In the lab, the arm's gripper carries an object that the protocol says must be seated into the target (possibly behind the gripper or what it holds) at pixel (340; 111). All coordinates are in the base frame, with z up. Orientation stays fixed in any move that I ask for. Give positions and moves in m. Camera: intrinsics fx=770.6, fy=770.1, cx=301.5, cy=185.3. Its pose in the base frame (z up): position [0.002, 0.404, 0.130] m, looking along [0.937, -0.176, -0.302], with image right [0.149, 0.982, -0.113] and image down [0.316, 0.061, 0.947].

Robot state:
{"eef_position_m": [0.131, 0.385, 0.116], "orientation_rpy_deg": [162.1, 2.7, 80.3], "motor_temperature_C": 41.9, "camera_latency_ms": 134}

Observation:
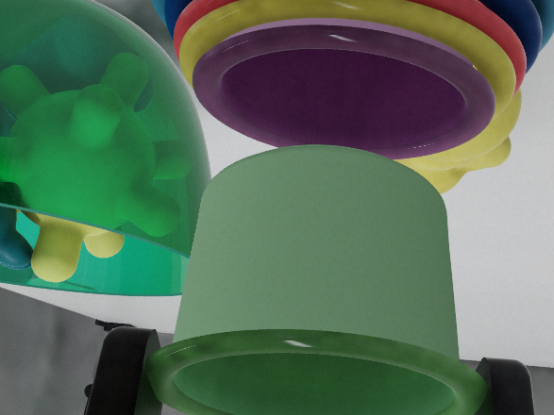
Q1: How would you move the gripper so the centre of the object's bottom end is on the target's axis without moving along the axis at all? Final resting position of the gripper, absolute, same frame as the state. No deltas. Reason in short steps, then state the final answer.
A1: Now at [0.131, 0.385, 0.116]
Move by [0.004, 0.001, 0.000]
x: 0.131 + 0.004 = 0.135
y: 0.385 + 0.001 = 0.386
z: 0.116 + 0.000 = 0.116
Final answer: [0.135, 0.386, 0.116]
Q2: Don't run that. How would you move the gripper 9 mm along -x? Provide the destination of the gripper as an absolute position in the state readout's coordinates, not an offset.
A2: [0.122, 0.385, 0.116]
